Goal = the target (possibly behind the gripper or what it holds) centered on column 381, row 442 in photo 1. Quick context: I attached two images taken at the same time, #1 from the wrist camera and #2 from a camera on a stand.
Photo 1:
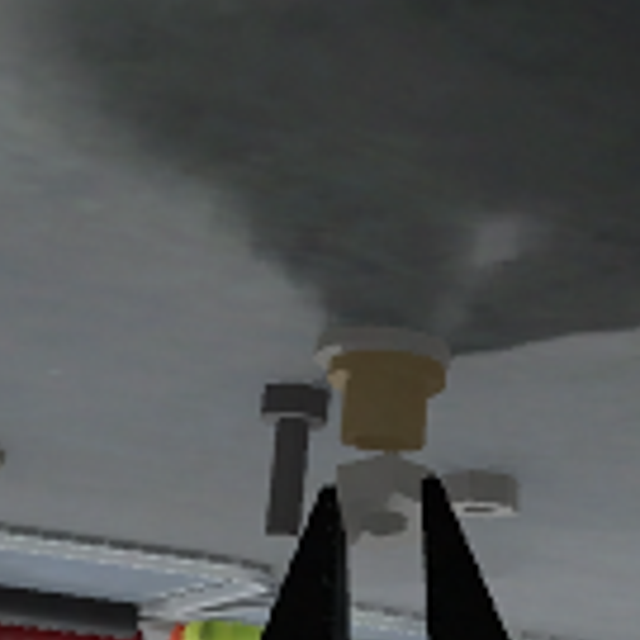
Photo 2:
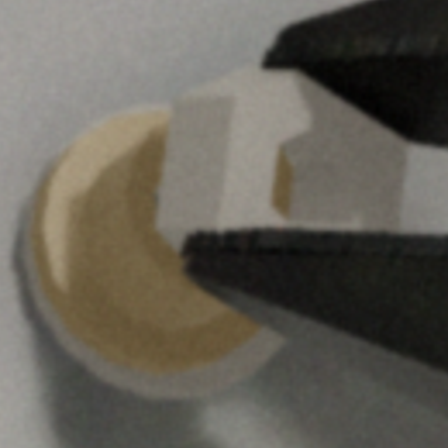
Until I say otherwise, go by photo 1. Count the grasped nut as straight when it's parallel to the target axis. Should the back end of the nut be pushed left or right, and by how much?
Left, 5.4°
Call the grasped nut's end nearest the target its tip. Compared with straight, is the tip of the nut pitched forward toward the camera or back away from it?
The tip is pitched back away from the camera.
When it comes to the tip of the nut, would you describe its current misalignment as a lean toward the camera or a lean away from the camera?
Away
